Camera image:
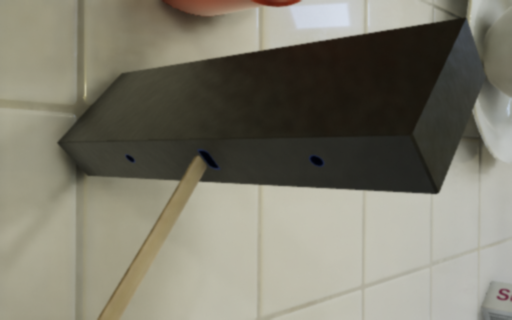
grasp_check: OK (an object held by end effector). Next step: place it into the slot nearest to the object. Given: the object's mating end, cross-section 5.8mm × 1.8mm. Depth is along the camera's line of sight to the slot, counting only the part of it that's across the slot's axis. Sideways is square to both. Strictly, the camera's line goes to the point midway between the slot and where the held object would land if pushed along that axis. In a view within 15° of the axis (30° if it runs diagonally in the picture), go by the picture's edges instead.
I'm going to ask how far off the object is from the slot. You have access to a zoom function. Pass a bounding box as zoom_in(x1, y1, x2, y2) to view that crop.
zoom_in(130, 130, 260, 260)
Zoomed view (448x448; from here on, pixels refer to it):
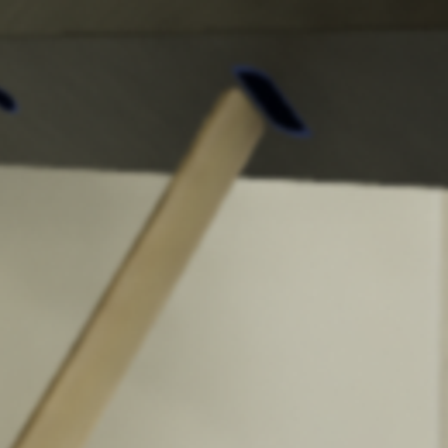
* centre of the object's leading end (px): (246, 105)
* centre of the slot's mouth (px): (271, 101)
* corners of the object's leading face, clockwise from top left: (224, 85), (235, 83), (268, 126), (257, 127)
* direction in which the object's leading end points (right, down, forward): [0.39, -0.71, 0.58]
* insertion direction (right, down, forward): [0.47, -0.72, 0.51]
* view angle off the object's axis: 57°
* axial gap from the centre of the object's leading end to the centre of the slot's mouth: 2.6 mm
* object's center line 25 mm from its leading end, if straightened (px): (86, 326)
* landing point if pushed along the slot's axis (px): (261, 84)

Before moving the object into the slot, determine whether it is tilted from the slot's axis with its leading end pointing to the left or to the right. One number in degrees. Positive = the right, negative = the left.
-3

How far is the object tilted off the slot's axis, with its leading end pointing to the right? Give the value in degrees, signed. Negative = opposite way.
-3

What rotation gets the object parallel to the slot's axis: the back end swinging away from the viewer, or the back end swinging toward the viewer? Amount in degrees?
away, 5°

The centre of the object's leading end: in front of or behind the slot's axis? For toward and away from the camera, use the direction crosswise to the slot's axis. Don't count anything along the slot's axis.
in front

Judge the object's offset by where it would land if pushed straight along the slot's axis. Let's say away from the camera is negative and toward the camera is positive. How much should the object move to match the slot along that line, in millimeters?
-1.5 mm

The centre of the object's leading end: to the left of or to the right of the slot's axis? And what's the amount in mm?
left, 1.6 mm

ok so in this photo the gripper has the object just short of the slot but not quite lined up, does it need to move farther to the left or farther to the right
farther to the right
